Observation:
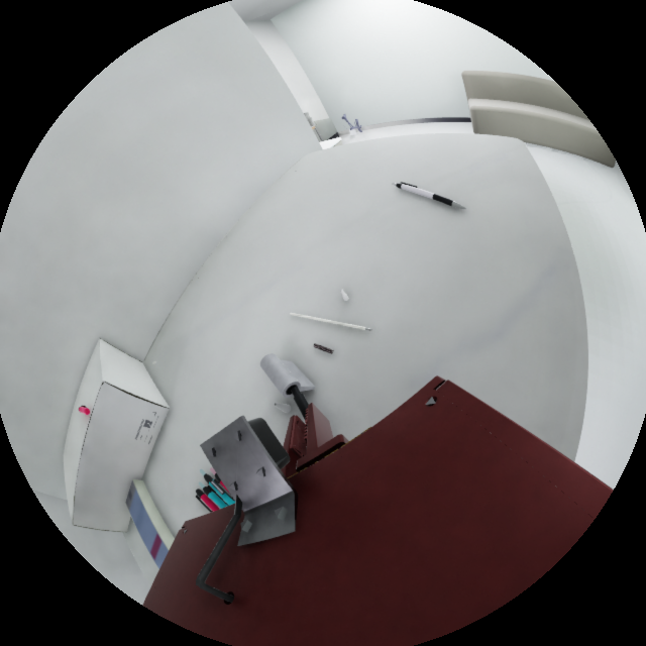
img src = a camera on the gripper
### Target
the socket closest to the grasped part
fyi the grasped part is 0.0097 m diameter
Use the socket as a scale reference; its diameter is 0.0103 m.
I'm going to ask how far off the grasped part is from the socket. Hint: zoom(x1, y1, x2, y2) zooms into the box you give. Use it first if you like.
zoom(240, 360, 350, 470)
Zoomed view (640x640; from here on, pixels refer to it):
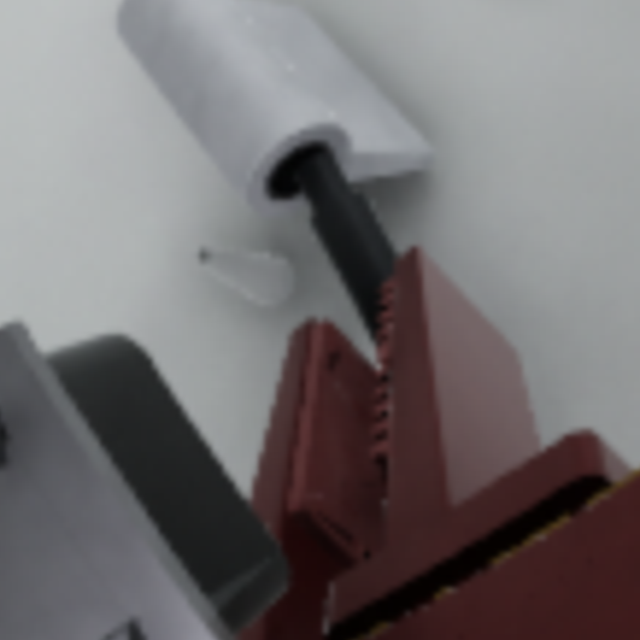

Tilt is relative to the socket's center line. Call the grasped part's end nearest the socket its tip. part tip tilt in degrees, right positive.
10

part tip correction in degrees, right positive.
-10
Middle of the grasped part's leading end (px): [315, 168]
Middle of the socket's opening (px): [299, 171]
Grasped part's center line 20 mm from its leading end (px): [371, 271]
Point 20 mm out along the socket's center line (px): [375, 260]
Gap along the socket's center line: 1 mm
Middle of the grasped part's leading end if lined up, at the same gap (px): [304, 177]
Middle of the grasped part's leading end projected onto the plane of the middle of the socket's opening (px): [311, 163]
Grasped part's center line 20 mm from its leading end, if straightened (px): [392, 257]
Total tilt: 10°
